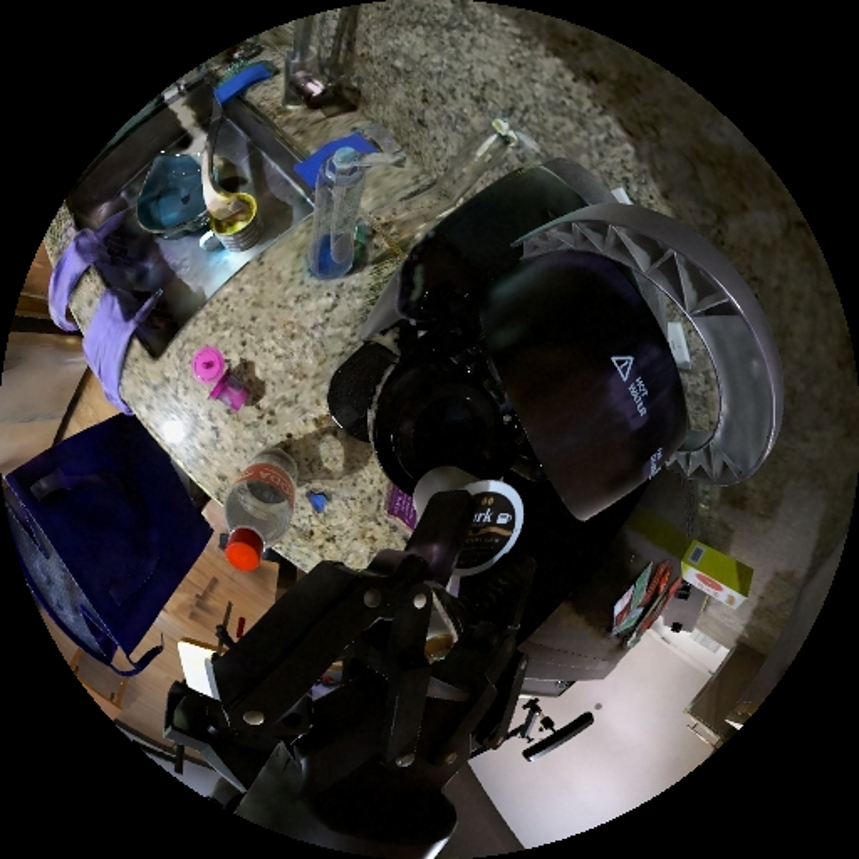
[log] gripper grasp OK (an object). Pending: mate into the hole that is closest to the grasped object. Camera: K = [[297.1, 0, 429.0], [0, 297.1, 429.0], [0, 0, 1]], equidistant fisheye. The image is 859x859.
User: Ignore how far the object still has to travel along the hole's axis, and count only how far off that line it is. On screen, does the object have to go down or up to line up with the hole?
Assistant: Up
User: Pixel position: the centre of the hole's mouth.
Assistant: (451, 437)
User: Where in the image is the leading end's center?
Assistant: (442, 494)
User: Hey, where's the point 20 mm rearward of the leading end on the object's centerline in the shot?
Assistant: (457, 510)
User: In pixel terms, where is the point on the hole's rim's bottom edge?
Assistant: (450, 476)
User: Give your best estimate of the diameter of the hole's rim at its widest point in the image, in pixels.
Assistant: 82
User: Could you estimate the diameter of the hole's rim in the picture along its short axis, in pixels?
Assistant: 72
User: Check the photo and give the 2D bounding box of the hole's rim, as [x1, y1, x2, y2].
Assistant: [412, 395, 486, 476]
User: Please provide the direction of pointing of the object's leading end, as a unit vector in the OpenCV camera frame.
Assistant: [-0.34, -0.22, 0.91]
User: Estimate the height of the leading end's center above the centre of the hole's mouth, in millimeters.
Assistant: 3.7
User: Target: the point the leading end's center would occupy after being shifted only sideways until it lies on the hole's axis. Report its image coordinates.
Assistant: (454, 438)
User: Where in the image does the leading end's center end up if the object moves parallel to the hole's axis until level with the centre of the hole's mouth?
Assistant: (440, 492)
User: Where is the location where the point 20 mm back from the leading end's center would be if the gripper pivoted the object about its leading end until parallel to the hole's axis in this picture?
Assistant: (457, 509)
